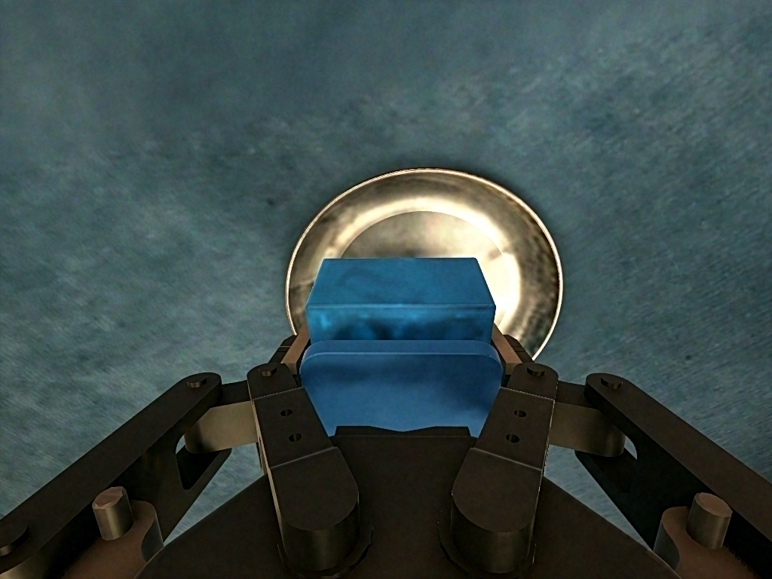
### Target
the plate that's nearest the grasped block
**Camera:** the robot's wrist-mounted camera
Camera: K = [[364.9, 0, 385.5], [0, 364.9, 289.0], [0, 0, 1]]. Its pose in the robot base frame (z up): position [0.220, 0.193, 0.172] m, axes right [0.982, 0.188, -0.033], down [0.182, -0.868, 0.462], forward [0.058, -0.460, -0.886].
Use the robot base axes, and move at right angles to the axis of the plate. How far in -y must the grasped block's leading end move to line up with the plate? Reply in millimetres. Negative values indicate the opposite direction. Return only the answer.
+4

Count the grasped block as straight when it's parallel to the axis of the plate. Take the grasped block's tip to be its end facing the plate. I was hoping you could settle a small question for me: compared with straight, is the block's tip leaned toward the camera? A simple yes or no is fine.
Yes

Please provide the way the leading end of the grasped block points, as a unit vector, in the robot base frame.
[-0.02, 0.07, -1.00]

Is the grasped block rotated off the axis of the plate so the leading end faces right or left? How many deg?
0°

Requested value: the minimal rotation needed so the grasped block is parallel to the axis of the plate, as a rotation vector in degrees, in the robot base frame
[-4, -1, 0]

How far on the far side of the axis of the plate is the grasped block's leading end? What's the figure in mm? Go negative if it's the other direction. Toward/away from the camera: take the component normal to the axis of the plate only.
-7

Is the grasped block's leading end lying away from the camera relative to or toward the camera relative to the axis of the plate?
Toward

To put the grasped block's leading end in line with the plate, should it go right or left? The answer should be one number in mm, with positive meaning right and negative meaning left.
+11

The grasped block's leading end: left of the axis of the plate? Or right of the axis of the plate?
Left

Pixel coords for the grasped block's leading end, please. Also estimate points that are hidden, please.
(399, 319)

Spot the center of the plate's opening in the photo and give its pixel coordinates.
(421, 310)

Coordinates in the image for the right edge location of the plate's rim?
(558, 303)

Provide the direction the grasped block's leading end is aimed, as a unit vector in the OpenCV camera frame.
[0.03, -0.53, 0.85]

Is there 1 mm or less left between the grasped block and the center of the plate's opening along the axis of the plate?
No

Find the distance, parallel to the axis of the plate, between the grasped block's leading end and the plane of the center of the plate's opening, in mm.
19 mm

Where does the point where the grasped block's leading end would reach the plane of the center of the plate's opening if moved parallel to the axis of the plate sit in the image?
(399, 298)

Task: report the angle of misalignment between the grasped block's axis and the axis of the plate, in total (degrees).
4°
